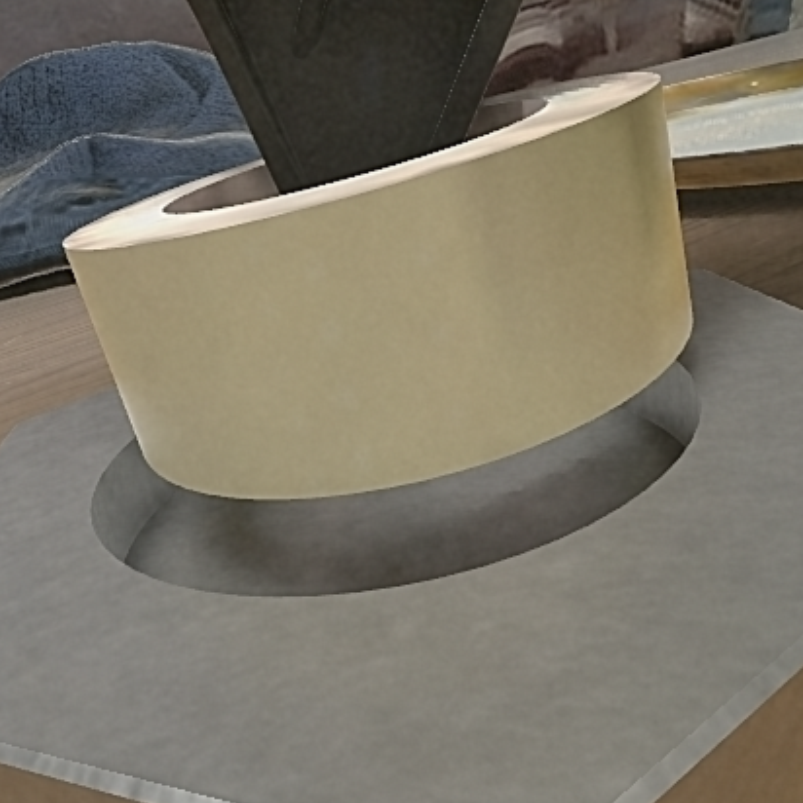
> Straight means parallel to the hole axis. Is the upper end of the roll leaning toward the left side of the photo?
Yes

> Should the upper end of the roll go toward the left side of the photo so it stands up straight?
No

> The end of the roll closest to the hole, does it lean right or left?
It leans right.

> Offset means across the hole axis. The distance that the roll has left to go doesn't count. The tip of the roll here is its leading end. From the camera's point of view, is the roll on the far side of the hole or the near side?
The far side

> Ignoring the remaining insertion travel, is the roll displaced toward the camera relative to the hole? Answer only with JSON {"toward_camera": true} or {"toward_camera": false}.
{"toward_camera": false}

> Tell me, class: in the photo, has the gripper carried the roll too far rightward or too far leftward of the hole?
It has carried it too far rightward.

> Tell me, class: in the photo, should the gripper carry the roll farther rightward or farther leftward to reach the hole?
It should carry it farther leftward.

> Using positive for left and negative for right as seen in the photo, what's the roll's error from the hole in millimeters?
-4.0 mm
